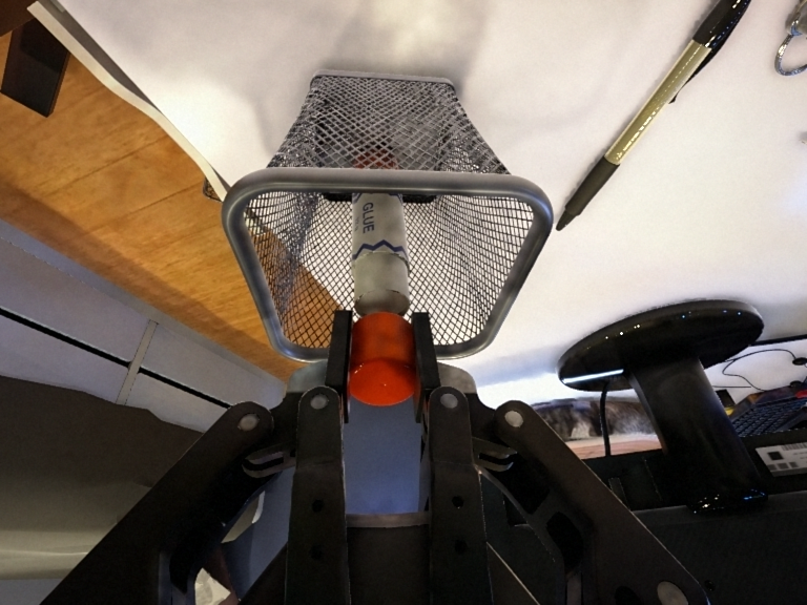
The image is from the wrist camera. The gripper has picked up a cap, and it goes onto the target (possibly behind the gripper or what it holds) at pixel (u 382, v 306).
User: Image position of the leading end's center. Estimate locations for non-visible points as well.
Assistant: (382,337)

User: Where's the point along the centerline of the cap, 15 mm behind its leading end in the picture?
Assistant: (382,364)

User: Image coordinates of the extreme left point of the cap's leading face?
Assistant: (348,338)

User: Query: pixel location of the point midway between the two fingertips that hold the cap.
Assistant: (382,328)

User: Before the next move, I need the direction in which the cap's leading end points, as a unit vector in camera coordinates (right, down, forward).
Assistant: [-0.06, -0.62, 0.78]

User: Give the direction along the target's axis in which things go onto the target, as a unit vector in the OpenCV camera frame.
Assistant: [-0.07, -0.80, 0.60]

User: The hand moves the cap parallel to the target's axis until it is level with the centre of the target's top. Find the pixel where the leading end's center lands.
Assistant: (381,313)

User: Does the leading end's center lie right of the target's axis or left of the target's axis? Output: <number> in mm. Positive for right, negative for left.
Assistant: -0.6

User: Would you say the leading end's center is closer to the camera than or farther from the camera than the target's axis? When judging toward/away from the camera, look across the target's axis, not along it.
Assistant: farther

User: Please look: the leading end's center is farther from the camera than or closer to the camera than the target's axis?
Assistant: farther

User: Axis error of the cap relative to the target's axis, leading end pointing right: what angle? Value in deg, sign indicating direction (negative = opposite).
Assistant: 0

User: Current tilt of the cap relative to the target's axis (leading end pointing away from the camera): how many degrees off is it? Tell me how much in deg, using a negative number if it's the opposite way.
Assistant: 15

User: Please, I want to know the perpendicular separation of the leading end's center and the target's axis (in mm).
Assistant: 5.3
